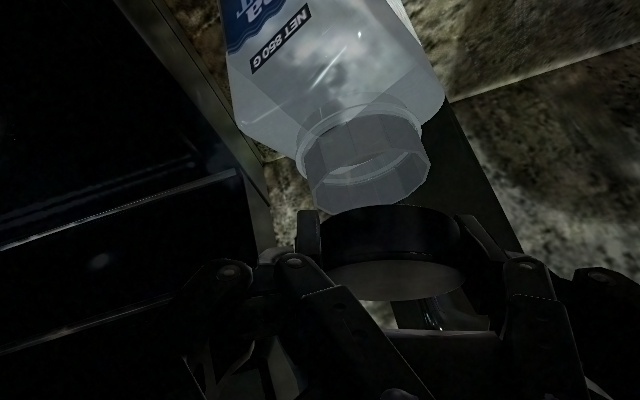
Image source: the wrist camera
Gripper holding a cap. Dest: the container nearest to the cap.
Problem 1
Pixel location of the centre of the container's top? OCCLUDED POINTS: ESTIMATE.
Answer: [371, 185]
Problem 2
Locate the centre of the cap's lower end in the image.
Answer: [385, 235]
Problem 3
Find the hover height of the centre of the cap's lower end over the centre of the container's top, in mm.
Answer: 21.1
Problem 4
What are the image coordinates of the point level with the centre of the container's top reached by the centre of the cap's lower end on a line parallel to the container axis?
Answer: [370, 189]
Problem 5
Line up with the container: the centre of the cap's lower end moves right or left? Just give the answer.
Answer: Right
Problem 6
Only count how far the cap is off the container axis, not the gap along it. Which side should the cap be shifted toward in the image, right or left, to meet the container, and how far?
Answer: Right, 0.8 mm
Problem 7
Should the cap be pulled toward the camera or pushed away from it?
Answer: pulled
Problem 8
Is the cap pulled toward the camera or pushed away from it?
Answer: pushed
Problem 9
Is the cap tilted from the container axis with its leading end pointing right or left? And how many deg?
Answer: 14° right
